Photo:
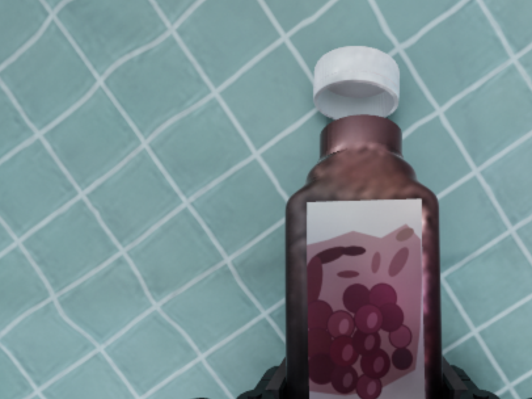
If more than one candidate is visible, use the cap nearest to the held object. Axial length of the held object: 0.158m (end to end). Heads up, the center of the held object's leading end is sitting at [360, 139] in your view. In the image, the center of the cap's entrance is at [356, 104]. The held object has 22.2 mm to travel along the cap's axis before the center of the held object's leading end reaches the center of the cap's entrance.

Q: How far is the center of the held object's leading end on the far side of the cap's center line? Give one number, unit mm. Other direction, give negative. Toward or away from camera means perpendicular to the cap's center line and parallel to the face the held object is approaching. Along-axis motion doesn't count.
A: -16.3
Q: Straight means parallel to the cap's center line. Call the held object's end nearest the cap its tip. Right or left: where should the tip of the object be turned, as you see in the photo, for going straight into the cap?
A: right
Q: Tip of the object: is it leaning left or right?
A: Left.
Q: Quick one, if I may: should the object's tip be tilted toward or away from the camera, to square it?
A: Toward
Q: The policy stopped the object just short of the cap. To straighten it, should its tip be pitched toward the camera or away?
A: Its tip should be pitched toward the camera.
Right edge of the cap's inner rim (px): [394, 105]
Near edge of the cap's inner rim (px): [356, 82]
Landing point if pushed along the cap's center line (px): [362, 85]
